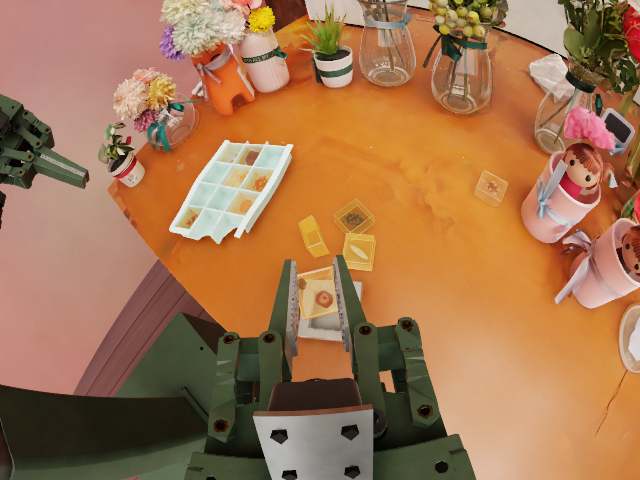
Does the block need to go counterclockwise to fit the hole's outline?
No
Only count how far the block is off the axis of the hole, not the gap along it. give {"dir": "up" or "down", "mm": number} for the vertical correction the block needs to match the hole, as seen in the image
{"dir": "down", "mm": 3.7}
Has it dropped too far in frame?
No
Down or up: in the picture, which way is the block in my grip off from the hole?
up
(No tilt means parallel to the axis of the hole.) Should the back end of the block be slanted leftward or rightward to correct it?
It should be slanted leftward.
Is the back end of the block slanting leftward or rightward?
It slants rightward.
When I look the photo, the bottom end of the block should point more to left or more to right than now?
right
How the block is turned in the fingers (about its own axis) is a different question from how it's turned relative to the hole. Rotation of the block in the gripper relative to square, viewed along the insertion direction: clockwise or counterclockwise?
Counterclockwise
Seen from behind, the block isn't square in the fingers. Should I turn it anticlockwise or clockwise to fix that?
clockwise
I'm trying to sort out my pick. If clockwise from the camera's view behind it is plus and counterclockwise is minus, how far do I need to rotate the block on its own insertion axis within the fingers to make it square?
9°
